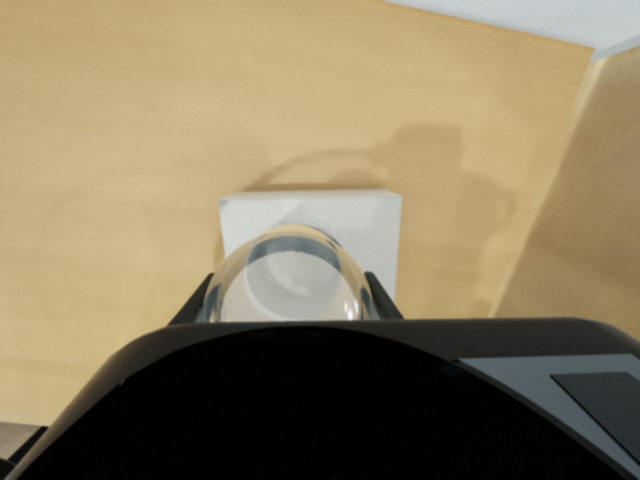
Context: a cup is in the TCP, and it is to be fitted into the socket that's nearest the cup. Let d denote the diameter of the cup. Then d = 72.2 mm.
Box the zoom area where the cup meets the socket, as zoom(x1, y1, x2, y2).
zoom(100, 190, 370, 460)
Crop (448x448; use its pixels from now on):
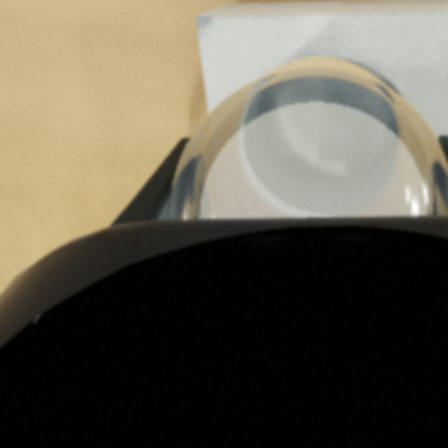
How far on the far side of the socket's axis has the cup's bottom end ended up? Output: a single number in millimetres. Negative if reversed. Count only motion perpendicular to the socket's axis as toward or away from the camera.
-3
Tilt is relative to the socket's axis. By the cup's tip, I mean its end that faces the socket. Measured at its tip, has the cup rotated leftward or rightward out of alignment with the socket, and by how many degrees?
Leftward, 2°
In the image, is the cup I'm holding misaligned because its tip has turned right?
No
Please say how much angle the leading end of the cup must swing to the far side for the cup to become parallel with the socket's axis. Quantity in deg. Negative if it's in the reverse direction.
-14
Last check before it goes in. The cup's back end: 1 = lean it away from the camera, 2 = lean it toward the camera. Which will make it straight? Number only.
1
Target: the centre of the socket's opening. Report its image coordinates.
[329, 140]
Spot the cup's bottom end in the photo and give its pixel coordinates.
[320, 141]
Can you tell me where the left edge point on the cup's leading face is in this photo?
[234, 128]
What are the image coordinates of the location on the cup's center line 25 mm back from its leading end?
[319, 155]
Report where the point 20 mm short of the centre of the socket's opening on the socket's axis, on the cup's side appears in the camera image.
[326, 160]
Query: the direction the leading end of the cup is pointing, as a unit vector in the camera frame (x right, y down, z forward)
[-0.09, -0.06, 0.99]
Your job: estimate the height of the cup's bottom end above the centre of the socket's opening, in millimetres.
9 mm
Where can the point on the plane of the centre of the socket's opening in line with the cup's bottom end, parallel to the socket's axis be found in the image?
[321, 132]
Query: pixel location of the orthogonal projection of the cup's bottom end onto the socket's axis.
[327, 149]
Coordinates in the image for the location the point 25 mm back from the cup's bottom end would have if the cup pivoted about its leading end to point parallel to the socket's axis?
[314, 170]
